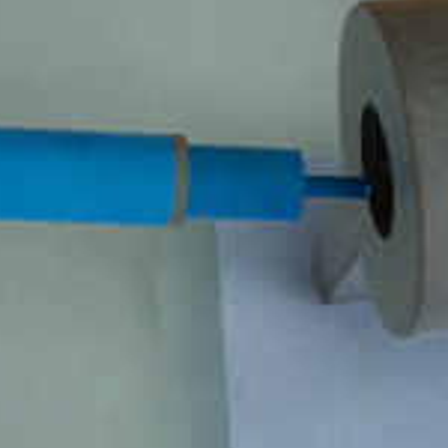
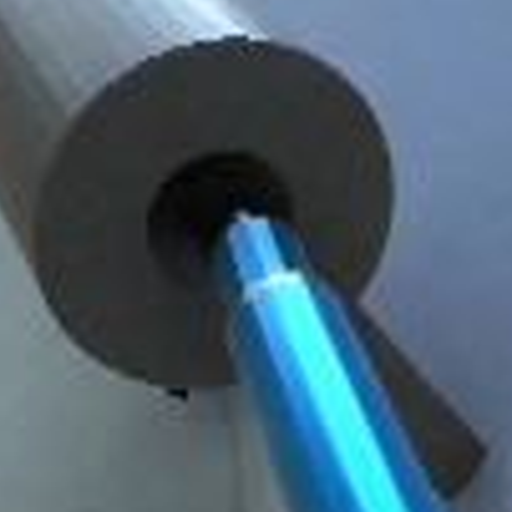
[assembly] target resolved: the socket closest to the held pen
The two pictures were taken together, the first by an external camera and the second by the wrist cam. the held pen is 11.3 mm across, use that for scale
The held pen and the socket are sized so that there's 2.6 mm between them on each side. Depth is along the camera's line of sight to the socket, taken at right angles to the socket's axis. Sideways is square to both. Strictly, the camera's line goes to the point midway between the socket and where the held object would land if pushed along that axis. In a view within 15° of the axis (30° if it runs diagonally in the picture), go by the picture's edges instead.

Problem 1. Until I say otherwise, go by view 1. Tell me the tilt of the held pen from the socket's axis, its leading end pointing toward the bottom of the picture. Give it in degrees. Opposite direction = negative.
9.4
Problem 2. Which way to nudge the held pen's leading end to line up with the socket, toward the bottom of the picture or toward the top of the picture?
Up
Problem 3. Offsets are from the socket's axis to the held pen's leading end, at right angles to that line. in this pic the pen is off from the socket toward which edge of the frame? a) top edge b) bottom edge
b
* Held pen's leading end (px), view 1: (372, 188)
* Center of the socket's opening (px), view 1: (376, 170)
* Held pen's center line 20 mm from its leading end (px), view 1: (207, 182)
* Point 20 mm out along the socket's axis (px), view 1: (212, 191)
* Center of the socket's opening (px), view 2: (221, 223)
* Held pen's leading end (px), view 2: (240, 217)
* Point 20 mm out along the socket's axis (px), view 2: (288, 303)
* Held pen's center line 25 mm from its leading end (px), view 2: (288, 334)
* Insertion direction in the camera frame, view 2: [-0.43, -0.21, 0.88]
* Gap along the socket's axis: 0.8 mm
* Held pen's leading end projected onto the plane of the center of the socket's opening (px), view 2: (238, 214)
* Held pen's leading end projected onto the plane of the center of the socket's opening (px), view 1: (378, 188)
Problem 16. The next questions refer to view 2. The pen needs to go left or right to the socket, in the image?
Left
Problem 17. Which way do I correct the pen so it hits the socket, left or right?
left
